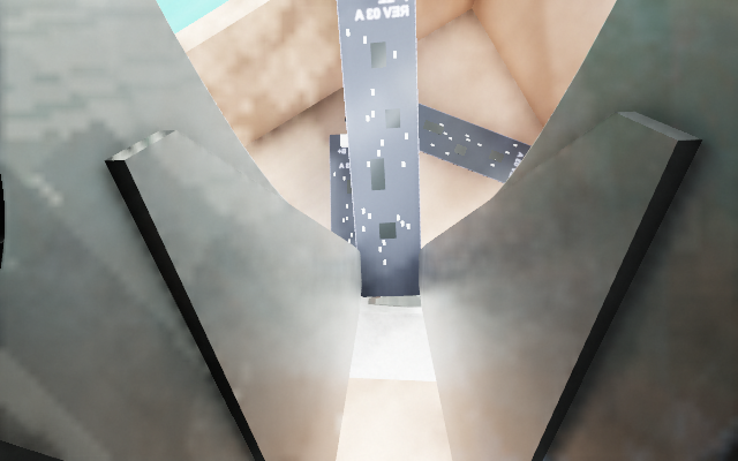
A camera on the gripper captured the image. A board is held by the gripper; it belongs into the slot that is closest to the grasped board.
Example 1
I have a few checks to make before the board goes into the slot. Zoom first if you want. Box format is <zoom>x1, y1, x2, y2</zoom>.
<zoom>210, 110, 510, 410</zoom>
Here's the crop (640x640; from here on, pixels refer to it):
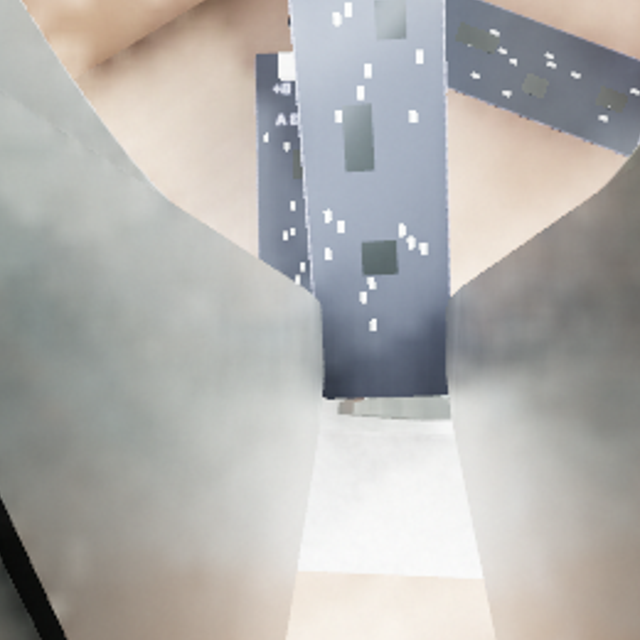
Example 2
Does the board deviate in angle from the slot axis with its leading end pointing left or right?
Right
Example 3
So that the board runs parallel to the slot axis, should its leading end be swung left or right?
Left
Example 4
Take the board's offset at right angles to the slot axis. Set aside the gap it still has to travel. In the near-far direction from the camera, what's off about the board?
It's too near the camera.
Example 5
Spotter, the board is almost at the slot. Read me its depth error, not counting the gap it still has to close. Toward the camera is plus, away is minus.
+2.0 mm
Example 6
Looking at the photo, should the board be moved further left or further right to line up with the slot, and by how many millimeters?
Further right, 7.0 mm
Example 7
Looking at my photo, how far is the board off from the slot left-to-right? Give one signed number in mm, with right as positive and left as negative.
-7.0 mm
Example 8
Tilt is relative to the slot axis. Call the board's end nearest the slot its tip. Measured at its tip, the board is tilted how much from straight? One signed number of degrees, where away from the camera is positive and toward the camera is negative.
-2°
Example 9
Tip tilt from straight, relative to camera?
2° toward the camera.
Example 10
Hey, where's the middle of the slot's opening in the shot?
x=433, y=407
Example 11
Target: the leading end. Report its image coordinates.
x=386, y=396
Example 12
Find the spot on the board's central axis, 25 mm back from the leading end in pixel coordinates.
x=379, y=236
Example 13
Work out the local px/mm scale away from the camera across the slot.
3.4
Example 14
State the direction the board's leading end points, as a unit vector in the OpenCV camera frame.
[0.06, 0.96, 0.29]
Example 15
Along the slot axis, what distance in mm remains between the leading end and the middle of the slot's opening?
2.7 mm
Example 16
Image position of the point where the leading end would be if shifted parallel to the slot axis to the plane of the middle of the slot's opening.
x=386, y=411
